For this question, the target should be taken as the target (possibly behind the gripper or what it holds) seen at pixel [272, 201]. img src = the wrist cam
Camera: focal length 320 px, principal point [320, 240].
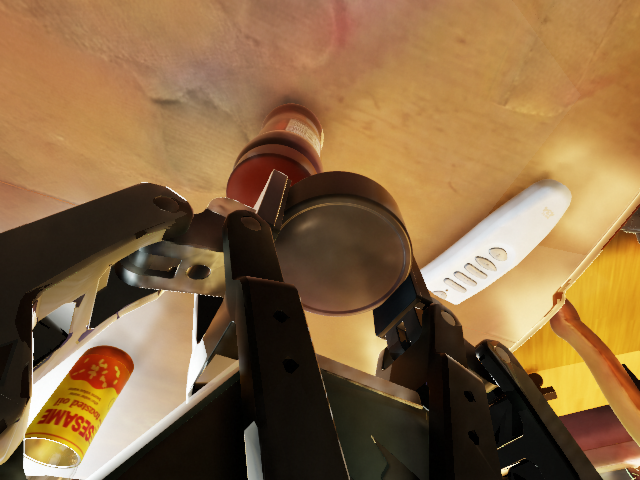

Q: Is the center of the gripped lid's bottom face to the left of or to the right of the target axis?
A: right
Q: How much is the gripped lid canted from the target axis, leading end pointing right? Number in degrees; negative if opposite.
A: 1.1
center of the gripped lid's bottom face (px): [335, 233]
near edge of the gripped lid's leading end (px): [347, 170]
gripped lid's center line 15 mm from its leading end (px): [336, 257]
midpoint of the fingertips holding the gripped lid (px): [331, 224]
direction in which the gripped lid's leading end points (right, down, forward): [0.03, -0.55, 0.83]
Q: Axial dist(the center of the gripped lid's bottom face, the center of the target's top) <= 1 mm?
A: no
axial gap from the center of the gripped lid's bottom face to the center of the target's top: 22 mm
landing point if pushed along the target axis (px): [334, 206]
